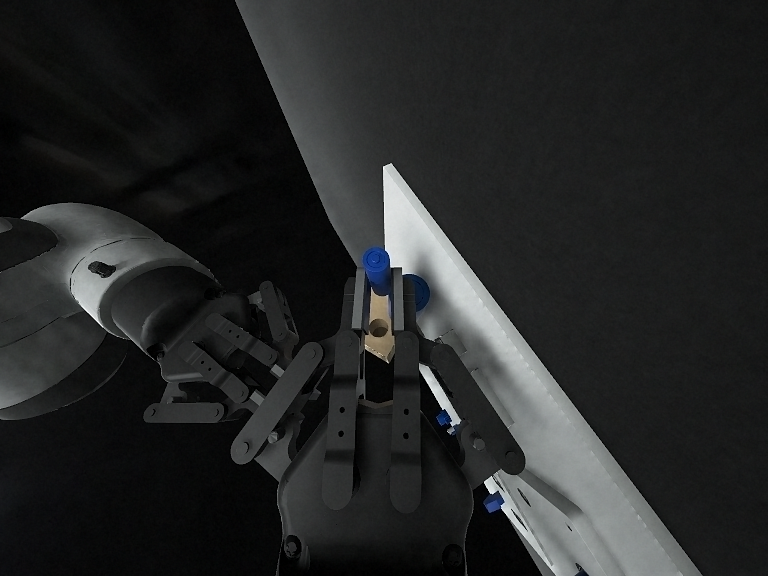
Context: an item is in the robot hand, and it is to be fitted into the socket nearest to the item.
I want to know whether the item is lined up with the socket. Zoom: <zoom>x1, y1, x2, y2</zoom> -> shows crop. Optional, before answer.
<zoom>320, 210, 480, 370</zoom>
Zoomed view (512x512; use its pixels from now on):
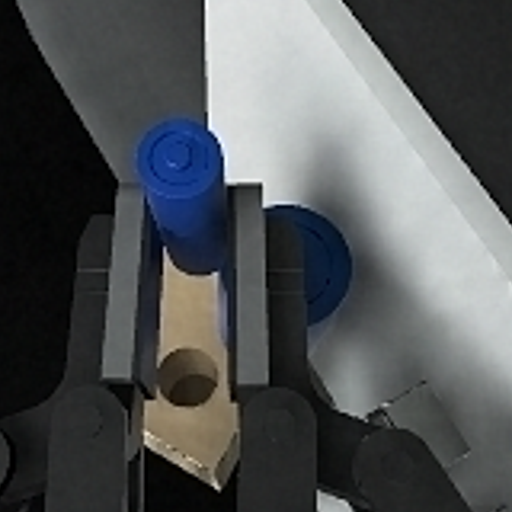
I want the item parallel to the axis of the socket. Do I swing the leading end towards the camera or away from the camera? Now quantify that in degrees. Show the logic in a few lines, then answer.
Leading end at (198, 247)
50 mm back along its center line: (178, 156)
If it were straight, that would be at (174, 113)
The difference has a component of 40.8 px towards the camera
At about 5.11 px/mm, that's 40.8 / 5.11 = 8.0 mm
Its back end leans asin(8.0 / 50) = 9° that way, so its leading end points away from the camera
Answer: towards, 9°
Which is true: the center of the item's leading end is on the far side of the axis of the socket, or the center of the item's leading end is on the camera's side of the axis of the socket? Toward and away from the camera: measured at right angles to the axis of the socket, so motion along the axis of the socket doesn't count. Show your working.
Leading end at (198, 247), socket at (187, 377)
Gap along the axis ≈ 76.2 mm
Pushed straight in, it lands at (217, 351)
Its miss has a component of 17.0 px away from the camera
Scale that way ≈ 3.02 px/mm
Offset = 17.0 / 3.02 = 5.6 mm
Answer: far side
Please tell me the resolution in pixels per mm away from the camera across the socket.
3.1
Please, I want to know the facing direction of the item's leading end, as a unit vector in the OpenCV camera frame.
[0.06, 0.29, 0.96]
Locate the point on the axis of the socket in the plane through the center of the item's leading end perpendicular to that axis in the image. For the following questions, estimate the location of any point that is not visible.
(155, 282)
